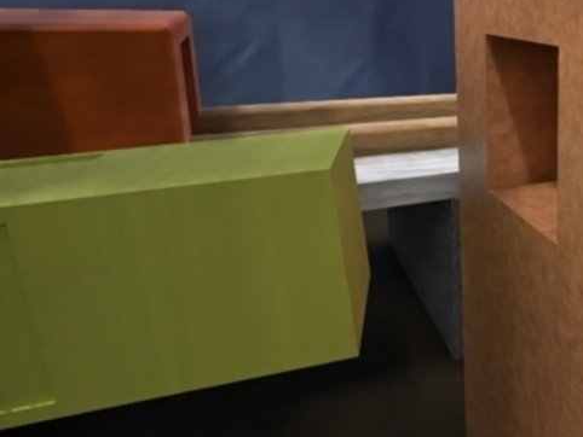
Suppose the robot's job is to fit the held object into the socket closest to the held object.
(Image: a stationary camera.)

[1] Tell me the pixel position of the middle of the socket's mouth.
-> (518, 129)

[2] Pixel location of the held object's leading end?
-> (353, 230)

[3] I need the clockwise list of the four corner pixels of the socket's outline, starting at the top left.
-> (485, 33), (558, 46), (557, 245), (488, 190)

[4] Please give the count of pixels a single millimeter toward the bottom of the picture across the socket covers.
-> 5.7

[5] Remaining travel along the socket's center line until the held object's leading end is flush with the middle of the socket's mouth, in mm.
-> 26 mm

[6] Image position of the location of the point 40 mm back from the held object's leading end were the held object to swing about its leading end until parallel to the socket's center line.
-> (32, 281)

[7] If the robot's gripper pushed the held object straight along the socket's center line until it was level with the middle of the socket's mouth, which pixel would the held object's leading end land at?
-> (501, 206)

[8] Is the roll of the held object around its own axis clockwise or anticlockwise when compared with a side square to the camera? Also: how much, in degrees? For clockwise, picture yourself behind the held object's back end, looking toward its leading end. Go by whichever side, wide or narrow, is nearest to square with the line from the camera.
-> clockwise, 19.8°

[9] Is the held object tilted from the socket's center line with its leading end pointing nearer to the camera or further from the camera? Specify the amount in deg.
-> nearer, 13.7°

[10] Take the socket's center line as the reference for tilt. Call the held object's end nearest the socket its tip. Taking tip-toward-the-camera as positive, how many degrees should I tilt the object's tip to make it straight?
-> -13.7 degrees

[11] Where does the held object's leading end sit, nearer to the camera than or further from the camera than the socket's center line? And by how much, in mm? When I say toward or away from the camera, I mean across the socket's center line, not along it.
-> further, 13 mm

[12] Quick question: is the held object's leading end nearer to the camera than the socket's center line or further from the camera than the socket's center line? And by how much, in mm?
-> further, 13 mm

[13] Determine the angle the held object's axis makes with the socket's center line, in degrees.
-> 13.7°
